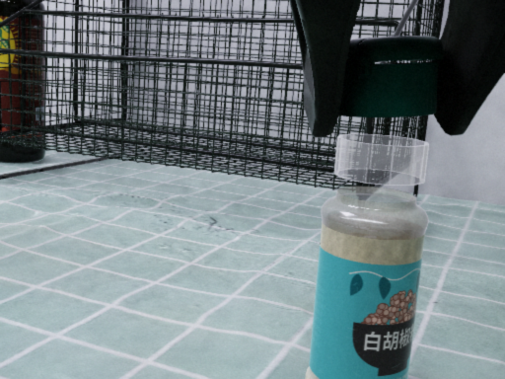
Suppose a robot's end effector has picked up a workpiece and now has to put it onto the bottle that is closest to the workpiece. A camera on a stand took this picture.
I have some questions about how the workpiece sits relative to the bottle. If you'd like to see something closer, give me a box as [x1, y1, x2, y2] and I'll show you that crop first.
[280, 0, 470, 190]
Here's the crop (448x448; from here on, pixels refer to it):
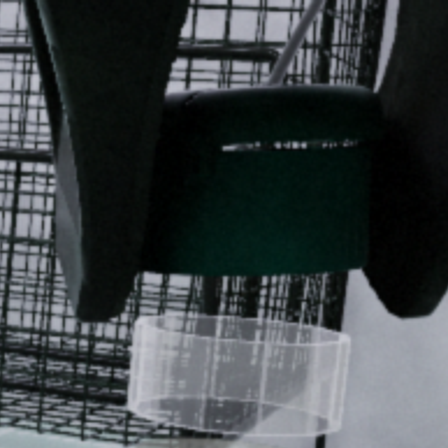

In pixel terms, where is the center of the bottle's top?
(240, 328)

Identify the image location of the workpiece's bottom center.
(247, 267)

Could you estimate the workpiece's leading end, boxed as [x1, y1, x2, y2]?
[131, 258, 366, 276]

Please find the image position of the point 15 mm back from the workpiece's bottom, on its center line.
(248, 161)

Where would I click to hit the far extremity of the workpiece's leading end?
(248, 259)

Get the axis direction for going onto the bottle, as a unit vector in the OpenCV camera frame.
[-0.06, 0.98, 0.20]

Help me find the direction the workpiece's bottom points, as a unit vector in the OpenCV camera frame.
[0.03, 0.98, 0.19]

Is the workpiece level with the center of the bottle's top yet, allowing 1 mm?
no

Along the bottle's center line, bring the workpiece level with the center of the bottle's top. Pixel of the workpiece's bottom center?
(240, 328)

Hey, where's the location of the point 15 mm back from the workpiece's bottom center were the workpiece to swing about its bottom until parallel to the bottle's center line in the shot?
(258, 161)

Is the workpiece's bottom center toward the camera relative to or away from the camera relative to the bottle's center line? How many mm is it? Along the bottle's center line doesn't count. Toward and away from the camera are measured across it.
Unclear from this view: somewhere between 5 mm toward and 9 mm away. I'd look again from closer, or from another side.
